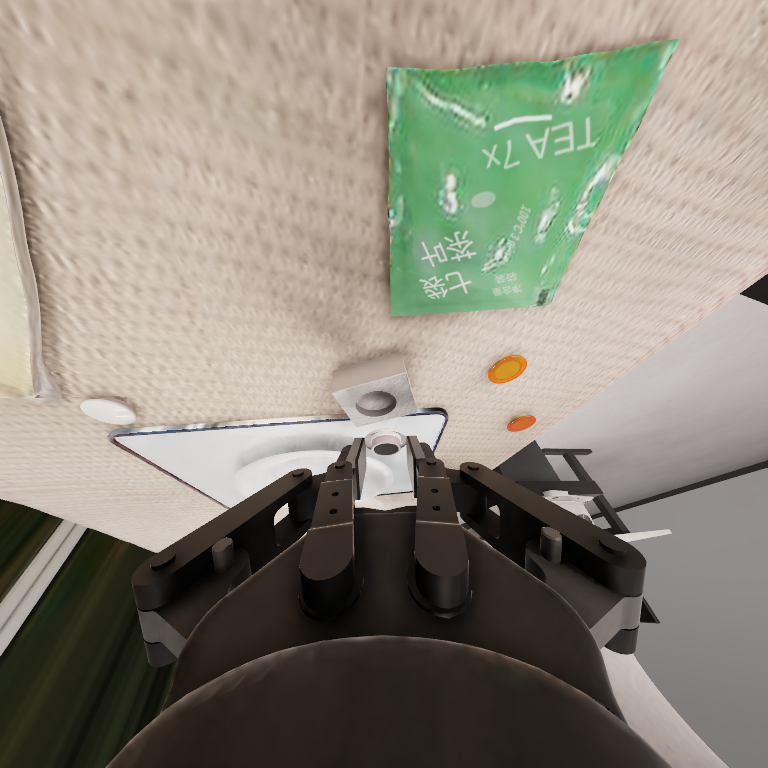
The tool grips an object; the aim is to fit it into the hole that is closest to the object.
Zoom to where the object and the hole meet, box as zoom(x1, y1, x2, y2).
zoom(340, 360, 440, 460)
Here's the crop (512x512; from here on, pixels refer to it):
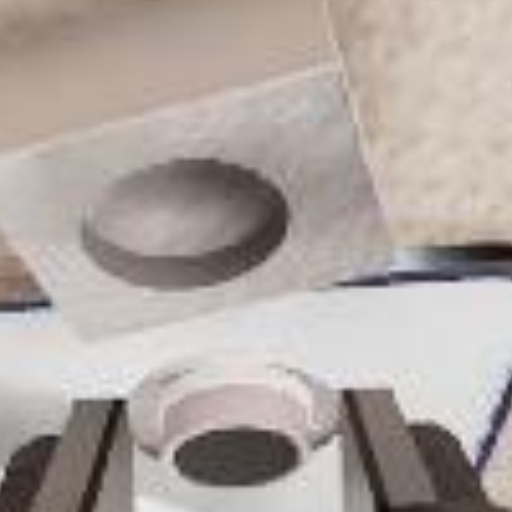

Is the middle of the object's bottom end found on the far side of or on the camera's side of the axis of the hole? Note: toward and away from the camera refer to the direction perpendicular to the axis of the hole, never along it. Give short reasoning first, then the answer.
Leading end at (232, 384), hole at (185, 229)
Gap along the axis ≈ 22.6 mm
Pushed straight in, it lands at (216, 249)
Its miss has a component of 23.5 px away from the camera
Scale that way ≈ 4.15 px/mm
Offset = 23.5 / 4.15 = 5.7 mm
Answer: far side

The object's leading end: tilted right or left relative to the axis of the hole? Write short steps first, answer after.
Leading end at (232, 384)
10 mm back along its center line: (236, 453)
If it were straight, that would be at (241, 452)
The difference has a component of 5.1 px left
At about 7.78 px/mm, that's 5.1 / 7.78 = 0.7 mm
Its tail end leans asin(0.7 / 10) = 4° that way, so its leading end points right
Answer: right

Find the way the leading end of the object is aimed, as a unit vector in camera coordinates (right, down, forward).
[-0.04, -0.73, 0.68]
